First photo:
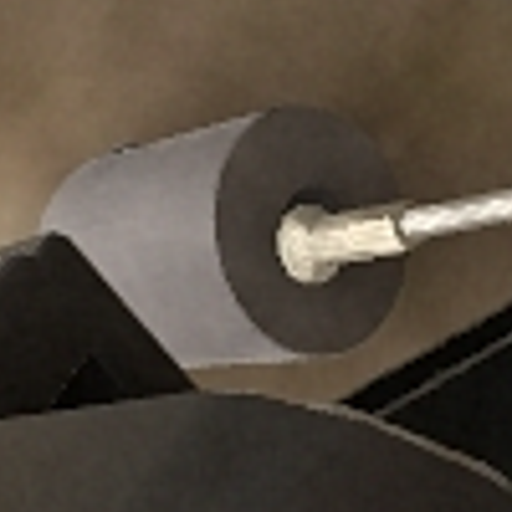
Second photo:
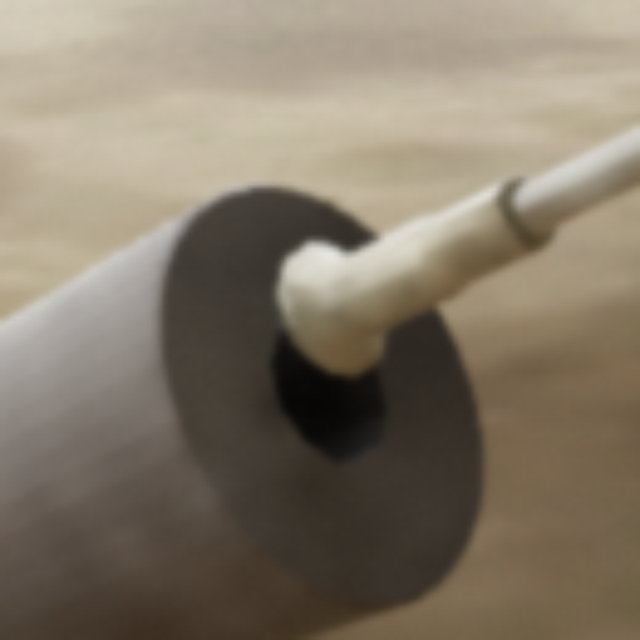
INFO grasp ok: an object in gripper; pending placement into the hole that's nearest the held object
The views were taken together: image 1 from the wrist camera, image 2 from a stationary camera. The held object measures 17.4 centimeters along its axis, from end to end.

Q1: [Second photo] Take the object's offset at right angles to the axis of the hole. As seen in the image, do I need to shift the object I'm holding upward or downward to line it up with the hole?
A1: downward
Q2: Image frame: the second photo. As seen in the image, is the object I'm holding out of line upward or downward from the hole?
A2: upward
